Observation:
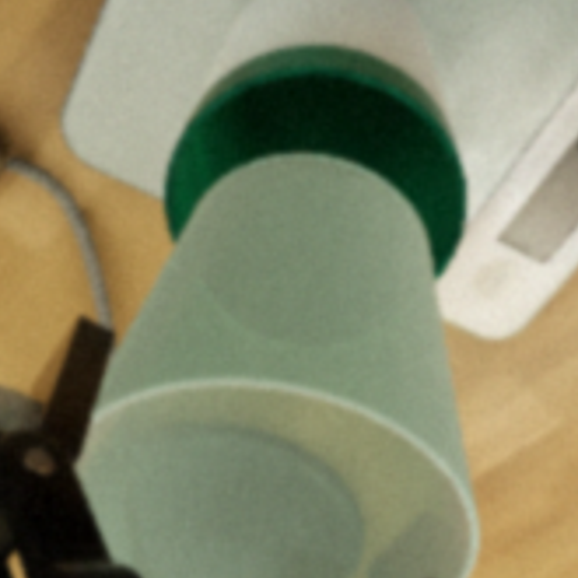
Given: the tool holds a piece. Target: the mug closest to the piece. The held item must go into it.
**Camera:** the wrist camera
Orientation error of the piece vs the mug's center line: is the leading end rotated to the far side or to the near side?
Near side
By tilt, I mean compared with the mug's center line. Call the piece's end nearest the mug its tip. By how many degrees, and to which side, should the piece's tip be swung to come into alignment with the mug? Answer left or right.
3 degrees, left
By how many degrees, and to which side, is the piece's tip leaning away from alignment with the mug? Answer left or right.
3 degrees, right
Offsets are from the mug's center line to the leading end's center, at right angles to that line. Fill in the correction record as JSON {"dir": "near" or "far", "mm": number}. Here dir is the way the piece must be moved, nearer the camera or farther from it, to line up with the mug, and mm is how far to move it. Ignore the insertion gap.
{"dir": "near", "mm": 7}
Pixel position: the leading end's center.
(307, 256)
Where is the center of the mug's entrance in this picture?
(313, 213)
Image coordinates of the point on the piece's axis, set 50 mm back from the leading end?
(281, 403)
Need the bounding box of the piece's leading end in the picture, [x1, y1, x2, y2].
[189, 150, 429, 345]
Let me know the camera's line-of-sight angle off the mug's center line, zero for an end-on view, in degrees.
30 degrees
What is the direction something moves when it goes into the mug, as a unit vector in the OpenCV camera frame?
[0.09, -0.60, 0.79]
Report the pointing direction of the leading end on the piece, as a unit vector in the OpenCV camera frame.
[0.14, -0.66, 0.74]
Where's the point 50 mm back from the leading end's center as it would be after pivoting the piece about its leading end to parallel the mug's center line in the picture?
(295, 390)
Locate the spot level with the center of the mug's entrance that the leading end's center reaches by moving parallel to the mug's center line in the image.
(309, 236)
